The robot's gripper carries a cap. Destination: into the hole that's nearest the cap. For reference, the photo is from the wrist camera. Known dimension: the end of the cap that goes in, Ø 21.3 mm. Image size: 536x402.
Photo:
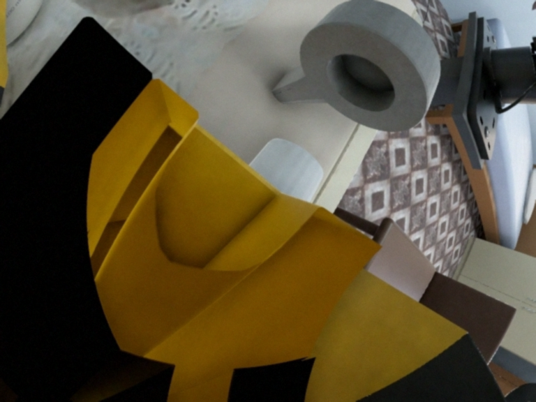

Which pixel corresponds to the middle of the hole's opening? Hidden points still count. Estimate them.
[359, 84]

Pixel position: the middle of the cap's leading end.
[296, 158]

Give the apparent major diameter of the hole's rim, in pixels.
76 px

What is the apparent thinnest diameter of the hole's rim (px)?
46 px

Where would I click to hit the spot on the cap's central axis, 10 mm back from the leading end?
[279, 183]

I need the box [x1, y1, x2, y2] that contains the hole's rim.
[326, 54, 394, 111]

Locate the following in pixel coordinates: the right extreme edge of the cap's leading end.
[323, 176]

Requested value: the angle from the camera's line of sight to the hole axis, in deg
51°

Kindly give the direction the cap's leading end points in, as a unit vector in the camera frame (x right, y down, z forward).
[0.55, -0.82, 0.16]

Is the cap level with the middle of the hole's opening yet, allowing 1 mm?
No

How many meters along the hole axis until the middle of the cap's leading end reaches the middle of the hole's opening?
0.025 m

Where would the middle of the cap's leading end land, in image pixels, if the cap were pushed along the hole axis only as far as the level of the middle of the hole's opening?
[335, 101]

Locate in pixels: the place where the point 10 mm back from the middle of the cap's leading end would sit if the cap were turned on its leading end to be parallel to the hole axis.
[279, 183]

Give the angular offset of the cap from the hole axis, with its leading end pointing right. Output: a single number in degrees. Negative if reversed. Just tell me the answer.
-1

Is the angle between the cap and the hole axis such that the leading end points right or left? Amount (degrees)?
Left, 1°

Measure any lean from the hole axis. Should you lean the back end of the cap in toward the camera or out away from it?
away

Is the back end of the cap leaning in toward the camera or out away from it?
toward

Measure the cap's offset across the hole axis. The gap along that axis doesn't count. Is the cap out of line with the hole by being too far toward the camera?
No

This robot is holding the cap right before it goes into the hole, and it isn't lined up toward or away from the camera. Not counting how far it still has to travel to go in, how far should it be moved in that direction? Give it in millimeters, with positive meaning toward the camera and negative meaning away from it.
+16 mm

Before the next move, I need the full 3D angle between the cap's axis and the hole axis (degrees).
5°
